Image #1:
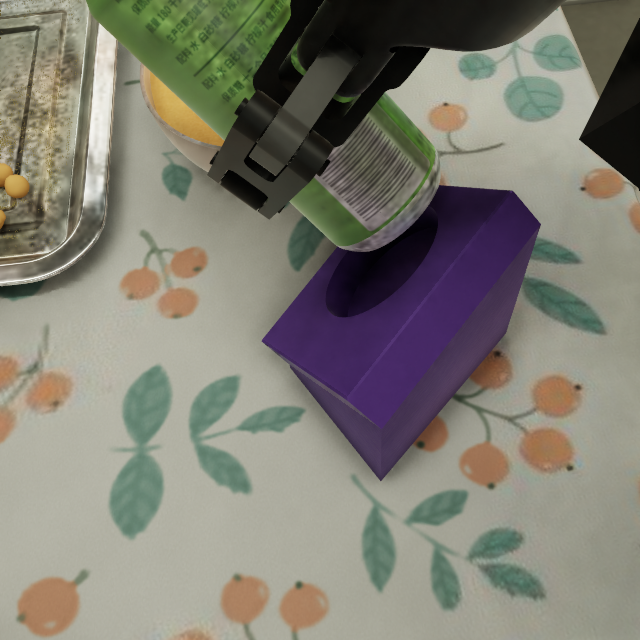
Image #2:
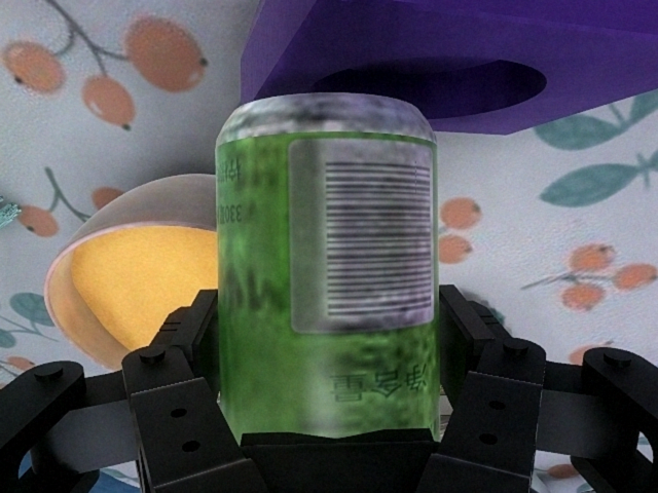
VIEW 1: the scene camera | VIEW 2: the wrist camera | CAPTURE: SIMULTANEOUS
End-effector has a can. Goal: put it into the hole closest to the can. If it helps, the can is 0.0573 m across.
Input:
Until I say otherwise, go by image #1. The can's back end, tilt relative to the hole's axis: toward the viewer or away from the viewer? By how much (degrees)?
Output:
0°

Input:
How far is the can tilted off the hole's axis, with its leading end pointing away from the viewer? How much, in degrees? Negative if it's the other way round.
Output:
0

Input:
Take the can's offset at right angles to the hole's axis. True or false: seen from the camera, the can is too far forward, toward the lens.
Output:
False
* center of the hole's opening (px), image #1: (379, 259)
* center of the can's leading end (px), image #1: (395, 207)
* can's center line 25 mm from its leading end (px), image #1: (355, 167)
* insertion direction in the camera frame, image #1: [0.67, 0.60, 0.43]
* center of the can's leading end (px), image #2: (326, 115)
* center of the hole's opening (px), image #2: (422, 94)
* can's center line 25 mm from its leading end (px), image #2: (327, 211)
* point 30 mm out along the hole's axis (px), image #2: (423, 211)
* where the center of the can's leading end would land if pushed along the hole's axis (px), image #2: (325, 98)
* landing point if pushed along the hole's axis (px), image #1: (401, 214)
